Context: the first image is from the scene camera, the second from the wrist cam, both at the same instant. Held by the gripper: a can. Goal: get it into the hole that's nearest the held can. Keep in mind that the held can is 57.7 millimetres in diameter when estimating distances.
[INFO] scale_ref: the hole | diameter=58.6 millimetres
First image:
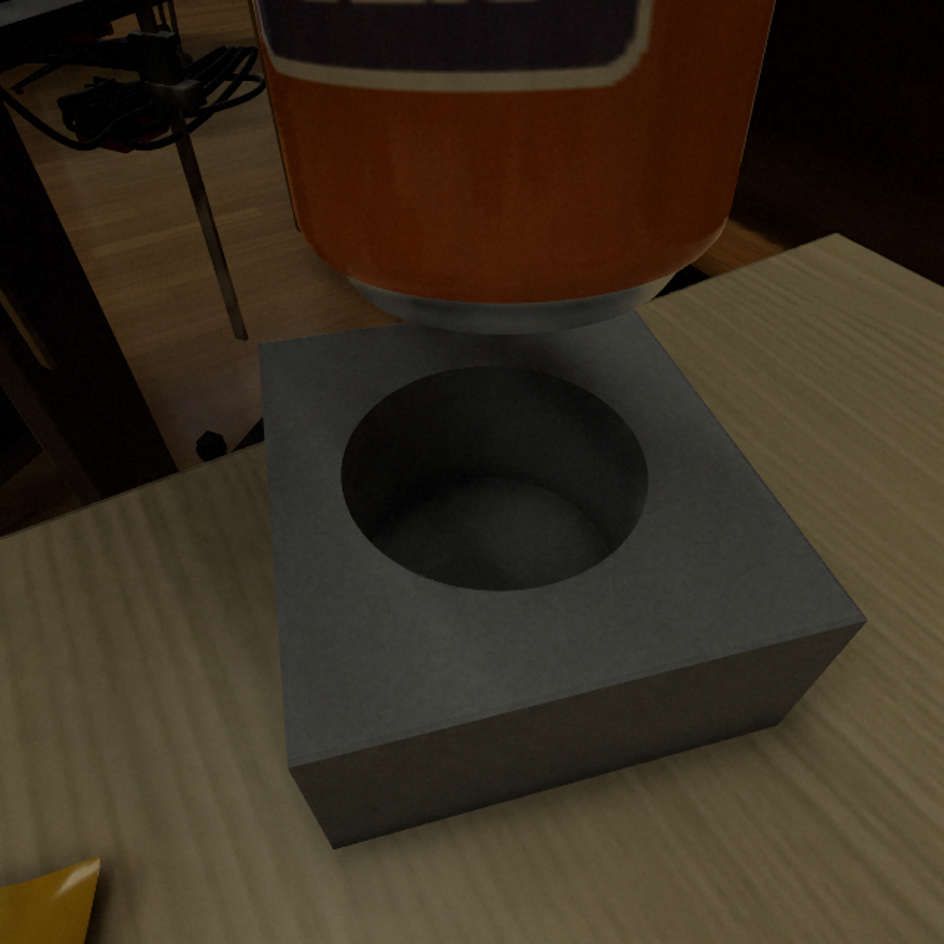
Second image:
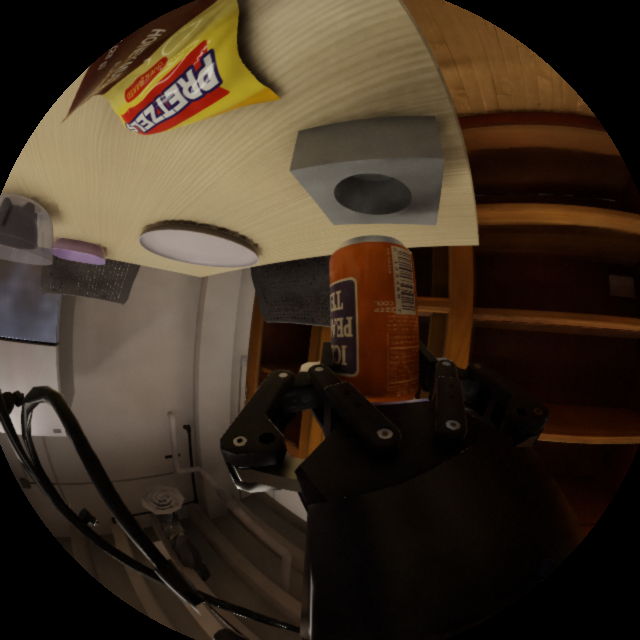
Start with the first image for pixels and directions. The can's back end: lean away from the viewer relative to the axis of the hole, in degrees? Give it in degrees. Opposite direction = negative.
7
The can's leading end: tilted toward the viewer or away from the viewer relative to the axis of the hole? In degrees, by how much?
7° toward
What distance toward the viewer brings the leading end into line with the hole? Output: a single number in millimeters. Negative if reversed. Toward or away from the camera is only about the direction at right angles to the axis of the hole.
0.0
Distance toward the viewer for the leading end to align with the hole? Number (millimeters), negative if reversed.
0.0
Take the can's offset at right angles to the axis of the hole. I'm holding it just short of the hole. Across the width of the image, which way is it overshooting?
To the right.
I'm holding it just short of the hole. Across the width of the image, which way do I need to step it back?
To the left.
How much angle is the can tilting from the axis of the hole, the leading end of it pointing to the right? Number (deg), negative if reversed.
2
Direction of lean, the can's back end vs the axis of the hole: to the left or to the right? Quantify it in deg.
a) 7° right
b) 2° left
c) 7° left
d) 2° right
b
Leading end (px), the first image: [509, 260]
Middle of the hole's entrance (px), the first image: [494, 461]
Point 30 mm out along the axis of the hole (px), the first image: [499, 331]
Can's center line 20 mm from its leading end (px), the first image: [509, 107]
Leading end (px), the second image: [370, 248]
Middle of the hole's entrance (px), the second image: [372, 196]
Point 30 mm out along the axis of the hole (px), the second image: [371, 231]
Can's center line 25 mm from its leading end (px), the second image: [372, 283]
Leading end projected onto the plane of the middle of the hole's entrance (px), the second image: [372, 197]
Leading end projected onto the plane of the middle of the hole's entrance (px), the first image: [498, 461]
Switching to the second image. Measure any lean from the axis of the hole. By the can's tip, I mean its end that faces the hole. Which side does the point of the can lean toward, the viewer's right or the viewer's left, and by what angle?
The viewer's left, 7°
